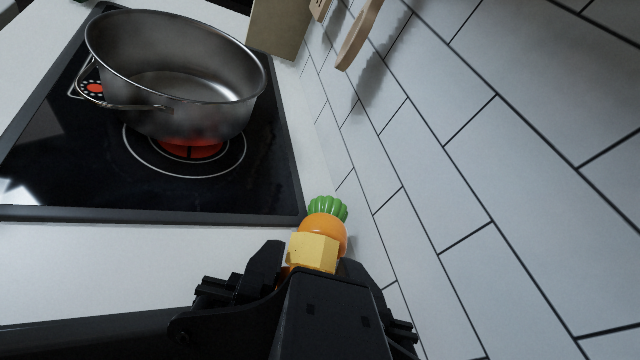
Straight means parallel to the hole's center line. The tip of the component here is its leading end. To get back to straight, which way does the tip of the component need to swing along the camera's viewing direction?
Away from the camera
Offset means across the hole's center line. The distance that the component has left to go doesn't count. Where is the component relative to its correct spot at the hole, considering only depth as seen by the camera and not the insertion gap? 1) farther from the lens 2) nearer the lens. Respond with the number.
2
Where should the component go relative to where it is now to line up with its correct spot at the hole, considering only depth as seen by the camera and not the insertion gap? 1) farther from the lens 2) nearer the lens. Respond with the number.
1
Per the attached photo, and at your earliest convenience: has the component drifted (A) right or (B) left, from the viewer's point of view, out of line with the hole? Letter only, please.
B
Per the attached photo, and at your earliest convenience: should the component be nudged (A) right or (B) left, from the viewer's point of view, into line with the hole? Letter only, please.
A
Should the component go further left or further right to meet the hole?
right
